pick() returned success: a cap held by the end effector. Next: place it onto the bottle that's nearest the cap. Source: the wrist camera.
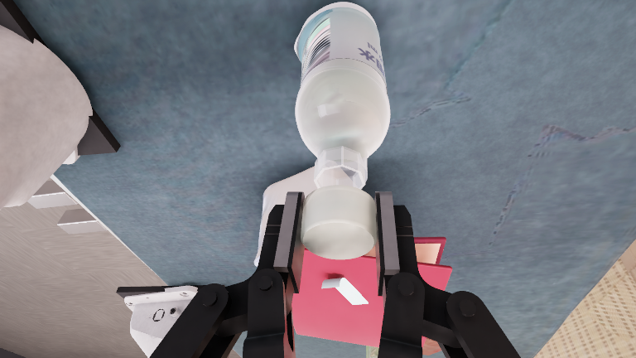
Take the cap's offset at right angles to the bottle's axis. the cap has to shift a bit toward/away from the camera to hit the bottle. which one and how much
away, 12.3 mm
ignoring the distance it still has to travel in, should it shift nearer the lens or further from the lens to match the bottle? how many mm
further from the lens, 12.3 mm
